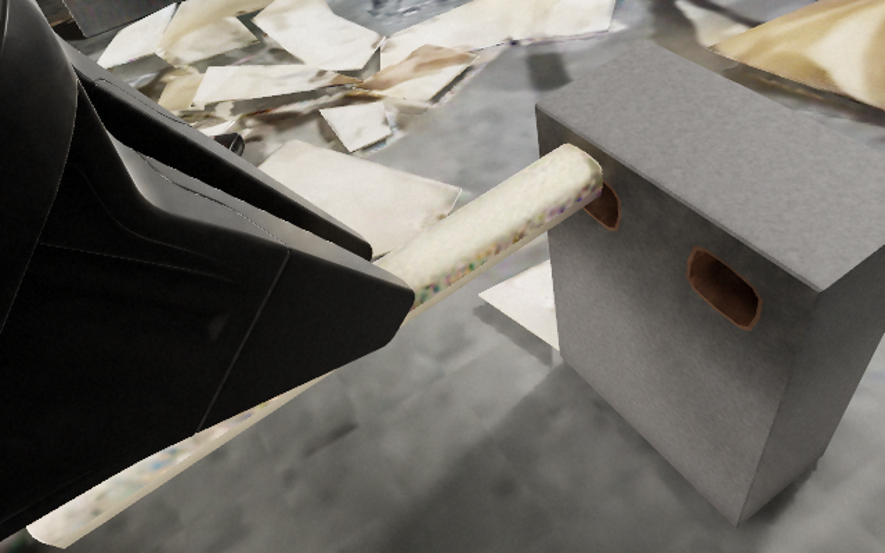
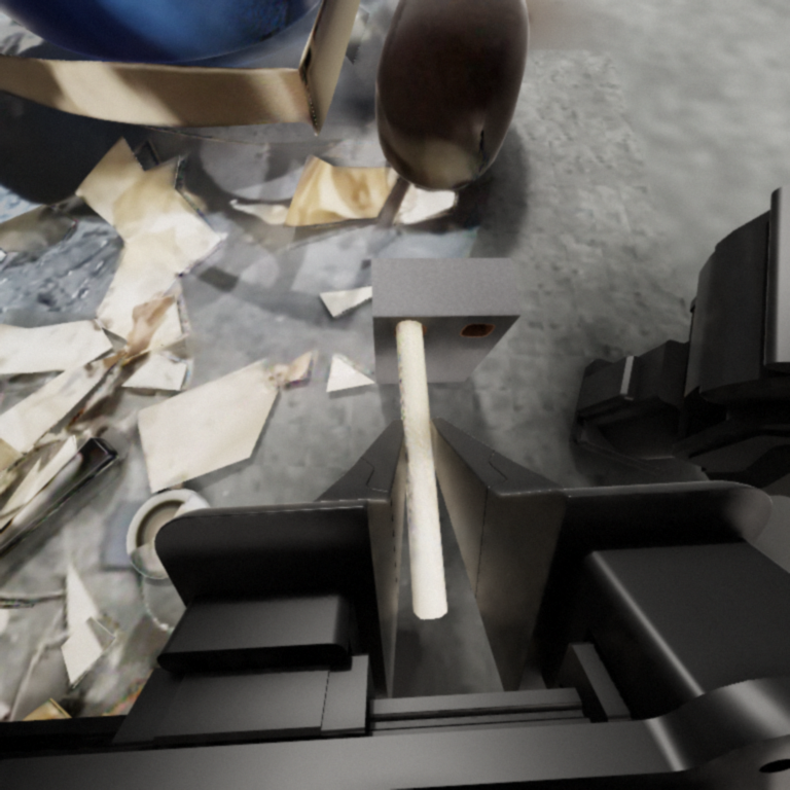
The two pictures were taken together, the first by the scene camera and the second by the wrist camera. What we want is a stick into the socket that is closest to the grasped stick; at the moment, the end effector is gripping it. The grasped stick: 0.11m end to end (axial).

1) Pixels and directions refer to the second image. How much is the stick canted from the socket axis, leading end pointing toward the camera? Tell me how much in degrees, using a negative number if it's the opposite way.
0
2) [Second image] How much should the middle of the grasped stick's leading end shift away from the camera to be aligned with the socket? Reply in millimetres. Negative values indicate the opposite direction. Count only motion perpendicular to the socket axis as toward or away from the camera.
6.8
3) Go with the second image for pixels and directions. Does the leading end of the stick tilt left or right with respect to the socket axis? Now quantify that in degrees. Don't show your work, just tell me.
left, 1°
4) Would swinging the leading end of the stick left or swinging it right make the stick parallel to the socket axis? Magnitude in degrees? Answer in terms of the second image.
right, 1°
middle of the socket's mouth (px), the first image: (593, 195)
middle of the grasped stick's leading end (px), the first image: (587, 166)
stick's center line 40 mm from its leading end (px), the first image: (415, 276)
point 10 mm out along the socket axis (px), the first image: (553, 220)
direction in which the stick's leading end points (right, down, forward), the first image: [0.81, -0.53, 0.25]
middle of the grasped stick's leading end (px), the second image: (408, 324)
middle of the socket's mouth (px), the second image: (410, 331)
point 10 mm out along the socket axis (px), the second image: (411, 351)
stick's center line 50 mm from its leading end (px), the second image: (416, 436)
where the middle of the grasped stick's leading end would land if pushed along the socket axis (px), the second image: (408, 324)
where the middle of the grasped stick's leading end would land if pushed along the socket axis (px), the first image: (587, 166)
